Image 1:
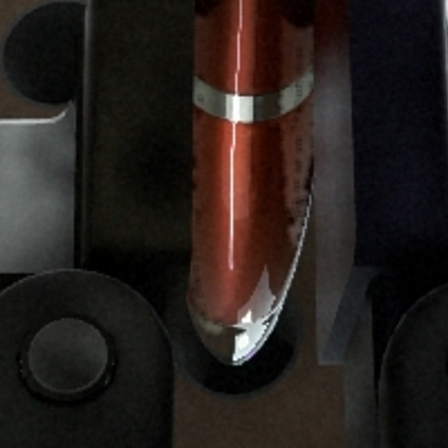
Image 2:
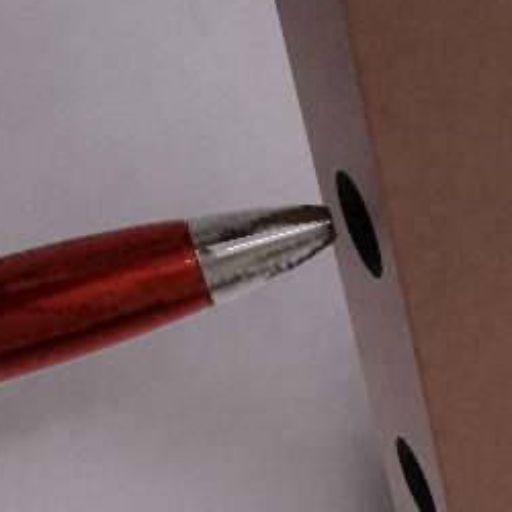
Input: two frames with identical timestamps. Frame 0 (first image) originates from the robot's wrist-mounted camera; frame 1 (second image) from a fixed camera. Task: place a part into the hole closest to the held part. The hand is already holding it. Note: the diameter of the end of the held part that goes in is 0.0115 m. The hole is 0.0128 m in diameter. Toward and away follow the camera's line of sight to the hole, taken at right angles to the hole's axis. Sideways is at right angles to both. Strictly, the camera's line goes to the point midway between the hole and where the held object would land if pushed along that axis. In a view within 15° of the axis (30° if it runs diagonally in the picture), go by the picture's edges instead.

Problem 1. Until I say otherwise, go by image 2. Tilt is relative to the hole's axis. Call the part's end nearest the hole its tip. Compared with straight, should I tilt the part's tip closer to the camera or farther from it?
Farther from the camera.
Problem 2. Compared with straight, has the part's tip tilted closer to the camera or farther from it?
Closer to the camera.
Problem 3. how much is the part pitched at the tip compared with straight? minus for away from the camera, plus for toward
+10.8°
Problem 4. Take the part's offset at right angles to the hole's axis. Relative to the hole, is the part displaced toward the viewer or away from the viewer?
Toward the viewer
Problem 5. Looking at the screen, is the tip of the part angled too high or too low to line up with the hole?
Too low
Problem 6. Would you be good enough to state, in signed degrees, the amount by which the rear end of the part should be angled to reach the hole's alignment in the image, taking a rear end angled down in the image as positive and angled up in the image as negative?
+3.3°
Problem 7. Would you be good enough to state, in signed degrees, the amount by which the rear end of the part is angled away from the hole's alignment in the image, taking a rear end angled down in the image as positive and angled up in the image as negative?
-3.3°
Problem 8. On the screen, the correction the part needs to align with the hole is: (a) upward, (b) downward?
(b) downward
